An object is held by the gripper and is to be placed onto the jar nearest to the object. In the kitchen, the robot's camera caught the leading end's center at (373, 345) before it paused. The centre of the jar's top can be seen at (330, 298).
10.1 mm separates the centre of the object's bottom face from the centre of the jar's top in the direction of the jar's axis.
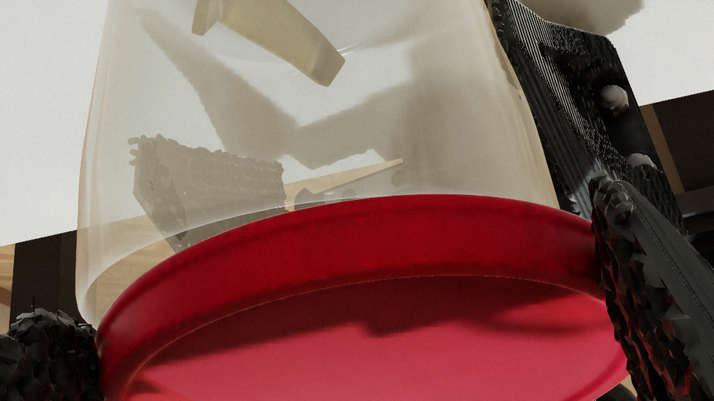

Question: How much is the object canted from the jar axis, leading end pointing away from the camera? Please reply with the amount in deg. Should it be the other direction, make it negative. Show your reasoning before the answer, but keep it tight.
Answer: Leading end at (373, 345)
10 mm back along its center line: (380, 397)
If it were straight, that would be at (381, 399)
The difference has a component of 1.5 px toward the camera
At about 0.85 px/mm, that's 1.5 / 0.85 = 1.8 mm
Its back end leans asin(1.8 / 10) = 10° that way, so its leading end points away from the camera
Answer: 10
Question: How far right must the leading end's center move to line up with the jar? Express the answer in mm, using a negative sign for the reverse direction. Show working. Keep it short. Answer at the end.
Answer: Leading end at (373, 345), jar at (330, 298)
Gap along the axis ≈ 10.1 mm
Pushed straight on, it lands at (365, 294)
Its miss has a component of 35.1 px right
Scale that way ≈ 5.14 px/mm
Offset = 35.1 / 5.14 = 6.8 mm
Answer: -6.8
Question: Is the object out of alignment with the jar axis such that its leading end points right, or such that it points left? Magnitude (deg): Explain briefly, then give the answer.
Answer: Leading end at (373, 345)
10 mm back along its center line: (380, 397)
If it were straight, that would be at (381, 399)
The difference has a component of 0.8 px left
At about 5.49 px/mm, that's 0.8 / 5.49 = 0.1 mm
Its back end leans asin(0.1 / 10) = 1° that way, so its leading end points right
Answer: Right, 1 degree
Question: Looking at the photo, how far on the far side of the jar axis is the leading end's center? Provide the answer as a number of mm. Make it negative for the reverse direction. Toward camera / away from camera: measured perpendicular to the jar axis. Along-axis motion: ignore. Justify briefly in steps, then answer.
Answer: Leading end at (373, 345), jar at (330, 298)
Gap along the axis ≈ 10.1 mm
Pushed straight on, it lands at (365, 294)
Its miss has a component of 1.5 px away from the camera
Scale that way ≈ 1.5 px/mm
Offset = 1.5 / 1.5 = 1.0 mm
Answer: 1.0
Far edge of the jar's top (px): (342, 349)
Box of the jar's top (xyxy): [78, 193, 567, 357]
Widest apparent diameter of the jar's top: 493 px
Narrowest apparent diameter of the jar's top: 153 px
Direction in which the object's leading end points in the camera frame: [-0.12, -0.81, 0.57]
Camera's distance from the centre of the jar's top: 13.4 cm
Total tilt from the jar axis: 10 degrees
